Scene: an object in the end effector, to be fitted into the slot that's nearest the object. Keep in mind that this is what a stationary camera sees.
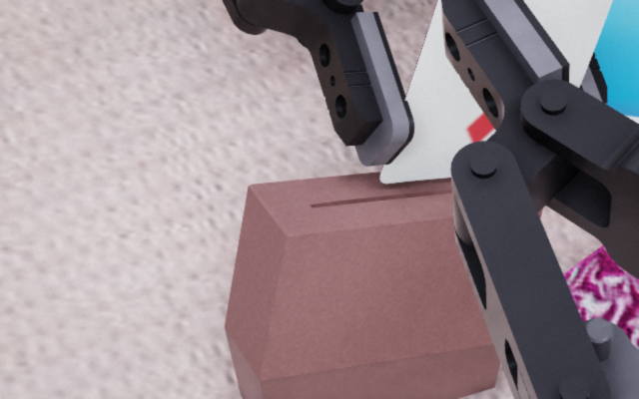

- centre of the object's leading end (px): (464, 175)
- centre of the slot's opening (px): (403, 196)
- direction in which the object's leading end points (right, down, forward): [-0.22, 0.77, 0.59]
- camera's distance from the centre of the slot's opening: 44.7 cm
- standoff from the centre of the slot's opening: 3 mm
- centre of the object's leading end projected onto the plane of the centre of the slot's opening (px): (461, 185)
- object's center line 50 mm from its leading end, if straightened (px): (503, 16)
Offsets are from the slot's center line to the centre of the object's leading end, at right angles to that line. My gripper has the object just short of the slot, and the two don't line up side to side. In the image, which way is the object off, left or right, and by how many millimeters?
Right, 15 mm
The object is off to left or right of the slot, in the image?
Right
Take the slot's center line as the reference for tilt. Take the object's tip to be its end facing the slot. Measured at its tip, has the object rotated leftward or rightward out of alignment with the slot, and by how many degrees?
Leftward, 5°
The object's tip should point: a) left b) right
b
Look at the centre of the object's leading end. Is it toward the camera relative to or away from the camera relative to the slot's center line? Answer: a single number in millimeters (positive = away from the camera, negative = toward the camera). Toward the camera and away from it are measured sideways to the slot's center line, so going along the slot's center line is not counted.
+14
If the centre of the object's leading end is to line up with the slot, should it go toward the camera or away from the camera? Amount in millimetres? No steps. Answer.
toward, 14 mm
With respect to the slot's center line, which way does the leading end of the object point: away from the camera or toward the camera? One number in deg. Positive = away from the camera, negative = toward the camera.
+6
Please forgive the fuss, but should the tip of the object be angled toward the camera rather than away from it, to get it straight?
Yes
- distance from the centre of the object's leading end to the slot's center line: 20 mm
